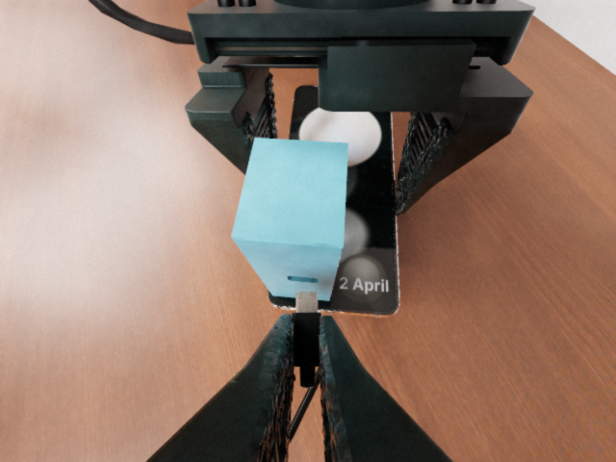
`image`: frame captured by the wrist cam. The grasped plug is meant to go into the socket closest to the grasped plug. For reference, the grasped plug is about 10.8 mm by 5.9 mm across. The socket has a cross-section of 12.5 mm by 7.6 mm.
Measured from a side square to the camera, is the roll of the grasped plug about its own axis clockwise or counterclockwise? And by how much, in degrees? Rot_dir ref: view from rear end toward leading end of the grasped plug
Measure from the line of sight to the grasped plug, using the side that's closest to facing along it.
Counterclockwise, 3°

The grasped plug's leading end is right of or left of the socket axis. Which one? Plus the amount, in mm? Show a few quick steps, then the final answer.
Leading end at (306, 291), socket at (302, 279)
Gap along the axis ≈ 5.9 mm
Pushed straight in, it lands at (308, 276)
Its miss has a component of 4.8 px right
Scale that way ≈ 2.54 px/mm
Offset = 4.8 / 2.54 = 1.9 mm
=> Right, 1.9 mm

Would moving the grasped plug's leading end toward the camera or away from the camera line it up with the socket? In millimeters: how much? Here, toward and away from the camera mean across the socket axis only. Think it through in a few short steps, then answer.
Leading end at (306, 291), socket at (302, 279)
Gap along the axis ≈ 5.9 mm
Pushed straight in, it lands at (308, 276)
Its miss has a component of 3.5 px toward the camera
Scale that way ≈ 0.66 px/mm
Offset = 3.5 / 0.66 = 5.3 mm
=> Away, 5.3 mm

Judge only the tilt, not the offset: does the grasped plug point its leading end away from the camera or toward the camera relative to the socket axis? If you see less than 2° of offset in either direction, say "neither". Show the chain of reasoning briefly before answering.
If it were straight, the grasped plug would be seen about 78° from end-on
It's seen about 85° from end-on
Its rear end leans 85 - 78 = 7° away from the camera, so its leading end points toward the camera
=> Toward

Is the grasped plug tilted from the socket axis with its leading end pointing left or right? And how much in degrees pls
Left, 7°

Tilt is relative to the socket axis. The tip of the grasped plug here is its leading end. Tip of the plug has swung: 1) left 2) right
1
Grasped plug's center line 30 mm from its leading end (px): (307, 381)
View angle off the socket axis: 76°
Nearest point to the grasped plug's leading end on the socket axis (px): (301, 294)
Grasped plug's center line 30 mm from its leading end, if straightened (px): (297, 382)
